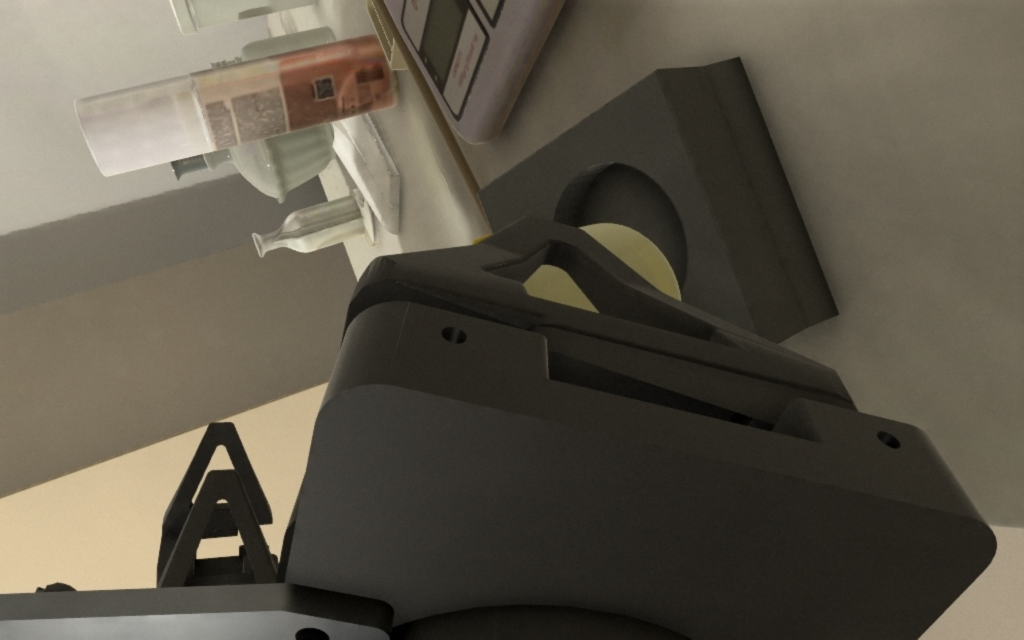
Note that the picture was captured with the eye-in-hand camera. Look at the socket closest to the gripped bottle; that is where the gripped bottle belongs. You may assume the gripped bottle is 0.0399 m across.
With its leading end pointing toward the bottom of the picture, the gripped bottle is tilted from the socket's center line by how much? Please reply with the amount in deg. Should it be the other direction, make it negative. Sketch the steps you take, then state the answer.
Leading end at [616, 299]
10 mm back along its center line: [592, 308]
If it were straight, that would be at [590, 309]
The difference has a component of 0.4 px toward the top of the picture
At about 4.06 px/mm, that's 0.4 / 4.06 = 0.1 mm
Its back end leans asin(0.1 / 10) = 1° that way, so its leading end points toward the bottom of the picture
Answer: 1
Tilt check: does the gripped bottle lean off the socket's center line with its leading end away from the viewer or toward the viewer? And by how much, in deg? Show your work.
If it were straight, the gripped bottle would be seen about 41° from end-on
It's seen about 37° from end-on
Its back end leans 41 - 37 = 4° toward the viewer, so its leading end points away from the viewer
Answer: 4° away
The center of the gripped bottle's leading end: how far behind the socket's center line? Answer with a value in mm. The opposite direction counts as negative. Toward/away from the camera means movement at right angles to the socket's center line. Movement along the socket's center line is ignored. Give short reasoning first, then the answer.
Leading end at [616, 299], socket at [614, 248]
Gap along the axis ≈ 6.0 mm
Pushed straight in, it lands at [630, 294]
Its miss has a component of 0.8 px toward the viewer
Scale that way ≈ 2.97 px/mm
Offset = 0.8 / 2.97 = 0.3 mm
Answer: -0.3
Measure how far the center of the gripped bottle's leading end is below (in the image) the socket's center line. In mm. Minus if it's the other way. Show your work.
Leading end at [616, 299], socket at [614, 248]
Gap along the axis ≈ 6.0 mm
Pushed straight in, it lands at [630, 294]
Its miss has a component of 48.5 px toward the bottom of the picture
Scale that way ≈ 3.84 px/mm
Offset = 48.5 / 3.84 = 12.6 mm
Answer: 12.6
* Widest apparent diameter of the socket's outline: 171 px
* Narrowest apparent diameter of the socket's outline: 131 px
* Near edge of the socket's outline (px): [682, 223]
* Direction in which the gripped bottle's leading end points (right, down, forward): [0.67, -0.23, 0.70]
